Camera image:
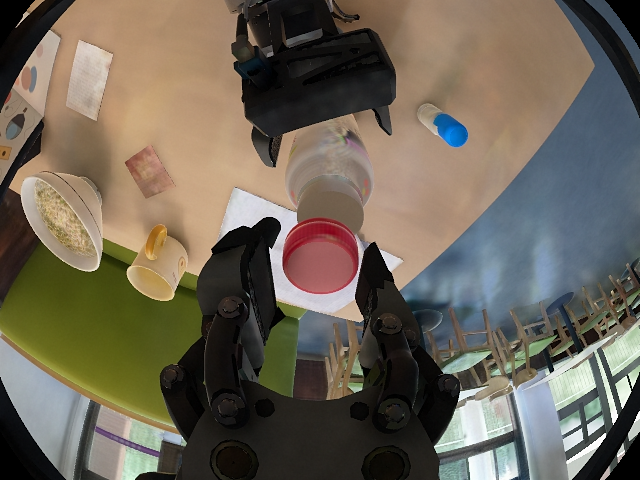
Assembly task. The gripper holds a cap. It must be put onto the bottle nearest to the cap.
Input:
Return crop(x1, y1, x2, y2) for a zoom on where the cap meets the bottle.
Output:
crop(260, 160, 410, 310)
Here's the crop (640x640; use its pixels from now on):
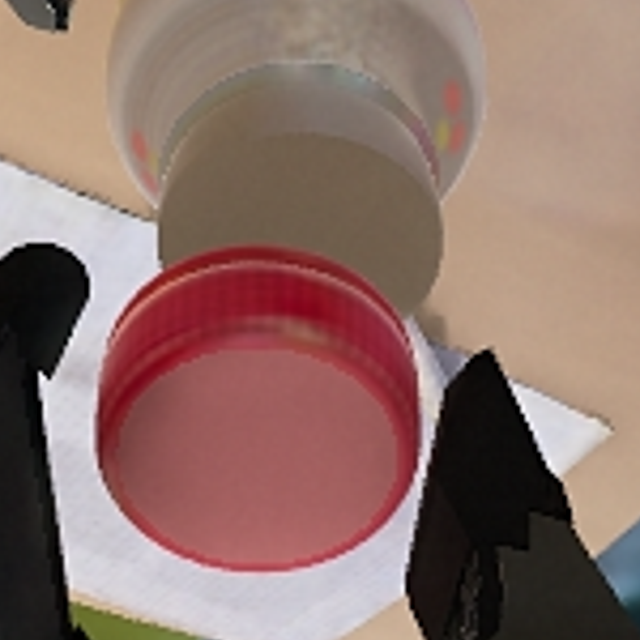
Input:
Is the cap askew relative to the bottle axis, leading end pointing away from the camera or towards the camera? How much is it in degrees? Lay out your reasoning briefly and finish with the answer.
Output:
Leading end at [259, 380]
10 mm back along its center line: [258, 426]
If it were straight, that would be at [258, 436]
The difference has a component of 8.8 px towards the camera
At about 5.39 px/mm, that's 8.8 / 5.39 = 1.6 mm
Its back end leans asin(1.6 / 10) = 9° that way, so its leading end points away from the camera
Answer: Away, 9°
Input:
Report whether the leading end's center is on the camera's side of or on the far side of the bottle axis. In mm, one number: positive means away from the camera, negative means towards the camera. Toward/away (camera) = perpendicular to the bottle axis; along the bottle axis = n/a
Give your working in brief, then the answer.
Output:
Leading end at [259, 380], bottle at [300, 255]
Gap along the axis ≈ 8.9 mm
Pushed straight on, it lands at [260, 334]
Its miss has a component of 78.9 px away from the camera
Scale that way ≈ 5.68 px/mm
Offset = 78.9 / 5.68 = 13.9 mm
Answer: 13.9
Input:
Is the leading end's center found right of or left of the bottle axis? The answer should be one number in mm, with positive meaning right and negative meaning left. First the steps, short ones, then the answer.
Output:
Leading end at [259, 380], bottle at [300, 255]
Gap along the axis ≈ 8.9 mm
Pushed straight on, it lands at [260, 334]
Its miss has a component of 40.4 px left
Scale that way ≈ 7.46 px/mm
Offset = 40.4 / 7.46 = 5.4 mm
Answer: -5.4
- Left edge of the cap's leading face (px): [104, 379]
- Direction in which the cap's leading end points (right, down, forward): [0.02, -0.55, 0.84]
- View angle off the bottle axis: 38°
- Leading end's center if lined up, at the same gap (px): [301, 300]
